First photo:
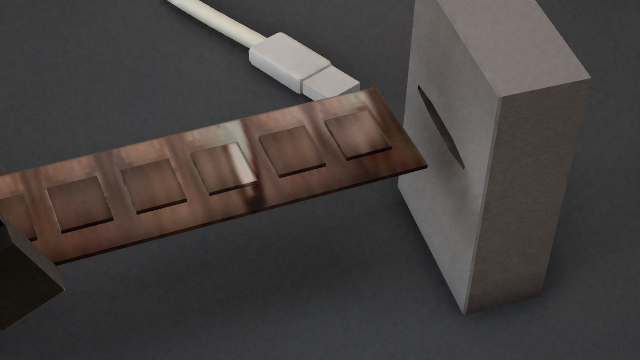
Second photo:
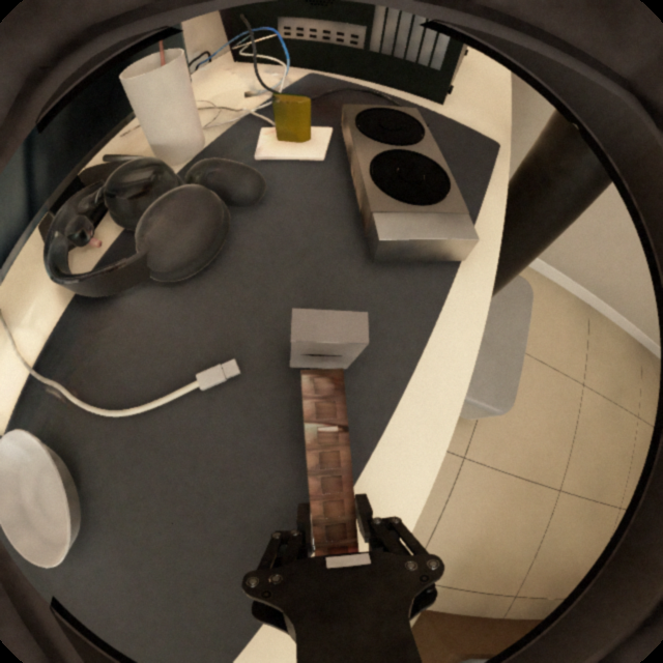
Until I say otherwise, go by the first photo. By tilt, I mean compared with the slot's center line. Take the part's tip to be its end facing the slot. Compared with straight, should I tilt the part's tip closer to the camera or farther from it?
Closer to the camera.
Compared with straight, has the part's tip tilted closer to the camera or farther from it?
Farther from the camera.
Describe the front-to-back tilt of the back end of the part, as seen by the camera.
Leaning toward the camera
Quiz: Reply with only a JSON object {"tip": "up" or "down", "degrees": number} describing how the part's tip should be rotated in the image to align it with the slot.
{"tip": "down", "degrees": 2}
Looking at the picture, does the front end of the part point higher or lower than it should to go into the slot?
higher
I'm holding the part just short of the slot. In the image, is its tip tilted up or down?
Up
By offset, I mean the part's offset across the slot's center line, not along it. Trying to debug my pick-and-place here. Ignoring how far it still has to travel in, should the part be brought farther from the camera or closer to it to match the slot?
Farther
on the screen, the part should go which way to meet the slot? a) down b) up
a
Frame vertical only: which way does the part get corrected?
Toward the bottom
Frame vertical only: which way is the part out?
Toward the top
